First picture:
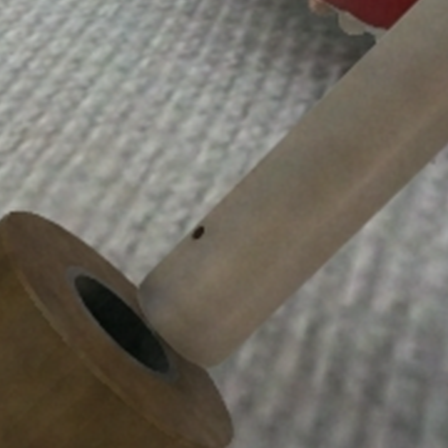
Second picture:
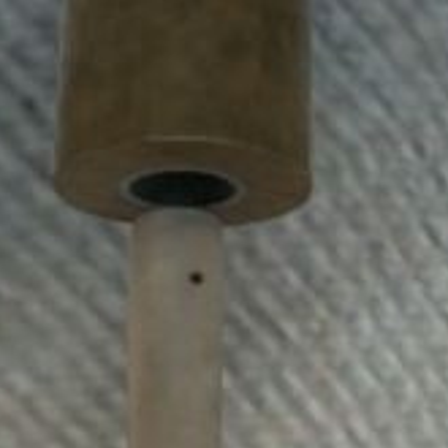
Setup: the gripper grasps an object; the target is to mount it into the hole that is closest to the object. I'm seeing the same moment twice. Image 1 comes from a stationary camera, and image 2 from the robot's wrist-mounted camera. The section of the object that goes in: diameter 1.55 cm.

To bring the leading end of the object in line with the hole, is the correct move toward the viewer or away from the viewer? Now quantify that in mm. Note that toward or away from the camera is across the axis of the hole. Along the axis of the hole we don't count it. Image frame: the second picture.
8.2 mm toward
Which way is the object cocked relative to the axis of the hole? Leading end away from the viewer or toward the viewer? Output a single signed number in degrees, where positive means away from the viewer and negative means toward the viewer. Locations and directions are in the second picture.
0
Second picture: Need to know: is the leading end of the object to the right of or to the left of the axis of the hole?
Left
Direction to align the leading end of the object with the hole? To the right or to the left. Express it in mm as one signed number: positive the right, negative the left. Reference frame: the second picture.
0.7
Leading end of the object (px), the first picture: (170, 333)
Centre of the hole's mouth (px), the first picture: (122, 322)
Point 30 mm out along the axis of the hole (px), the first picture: (287, 160)
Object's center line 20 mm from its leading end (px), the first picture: (274, 229)
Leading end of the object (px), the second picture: (177, 218)
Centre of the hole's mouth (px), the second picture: (182, 189)
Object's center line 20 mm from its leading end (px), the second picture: (175, 328)
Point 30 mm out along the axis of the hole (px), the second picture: (178, 366)
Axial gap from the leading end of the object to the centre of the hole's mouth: 2.2 mm
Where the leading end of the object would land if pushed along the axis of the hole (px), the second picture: (177, 206)
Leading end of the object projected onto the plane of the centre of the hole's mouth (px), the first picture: (159, 343)
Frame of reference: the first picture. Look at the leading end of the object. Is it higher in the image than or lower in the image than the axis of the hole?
Lower
